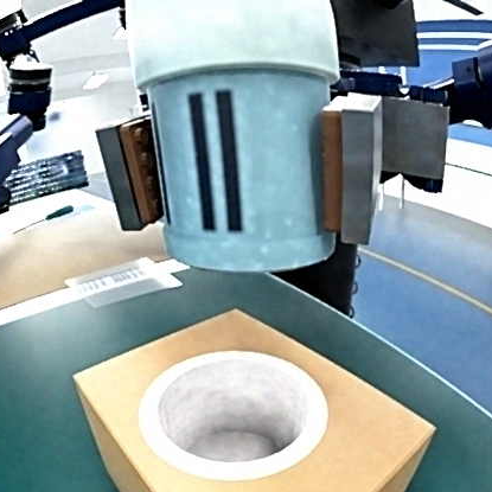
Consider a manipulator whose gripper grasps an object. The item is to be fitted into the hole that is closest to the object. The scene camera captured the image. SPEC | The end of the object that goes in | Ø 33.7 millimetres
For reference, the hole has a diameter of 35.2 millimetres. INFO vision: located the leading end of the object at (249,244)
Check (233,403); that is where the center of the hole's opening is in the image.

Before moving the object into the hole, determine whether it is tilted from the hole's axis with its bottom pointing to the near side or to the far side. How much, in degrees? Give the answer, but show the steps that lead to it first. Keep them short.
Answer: If it were straight, the object would be seen about 73° from end-on
It's seen about 73° from end-on
Its tail end leans 73 - 73 = 0°
So: 0 degrees

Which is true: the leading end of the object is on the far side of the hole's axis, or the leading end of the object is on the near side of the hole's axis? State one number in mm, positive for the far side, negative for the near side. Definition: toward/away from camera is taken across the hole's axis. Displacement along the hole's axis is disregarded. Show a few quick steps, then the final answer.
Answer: Bottom at (249,244), hole at (233,403)
Gap along the axis ≈ 33.9 mm
Pushed straight in, it lands at (251,378)
Its miss has a component of 24.8 px to the far side
Scale that way ≈ 2.67 px/mm
Offset = 24.8 / 2.67 = 9.3 mm
So: 9.3

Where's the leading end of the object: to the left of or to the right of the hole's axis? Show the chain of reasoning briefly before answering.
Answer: Bottom at (249,244), hole at (233,403)
Gap along the axis ≈ 33.9 mm
Pushed straight in, it lands at (251,378)
Its miss has a component of 18.0 px right
Scale that way ≈ 4.2 px/mm
Offset = 18.0 / 4.2 = 4.3 mm
So: right

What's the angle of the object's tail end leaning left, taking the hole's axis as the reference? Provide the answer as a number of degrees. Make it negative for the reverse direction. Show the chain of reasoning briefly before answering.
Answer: Bottom at (249,244)
30 mm back along its center line: (239,94)
If it were straight, that would be at (240,94)
The difference has a component of 1.1 px left
At about 5.58 px/mm, that's 1.1 / 5.58 = 0.2 mm
Its tail end leans asin(0.2 / 30) = 0° that way
So: 0

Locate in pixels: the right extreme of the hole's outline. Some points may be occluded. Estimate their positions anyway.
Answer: (309,403)

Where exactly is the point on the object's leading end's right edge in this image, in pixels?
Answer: (332,244)

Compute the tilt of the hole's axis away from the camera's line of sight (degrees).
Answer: 49
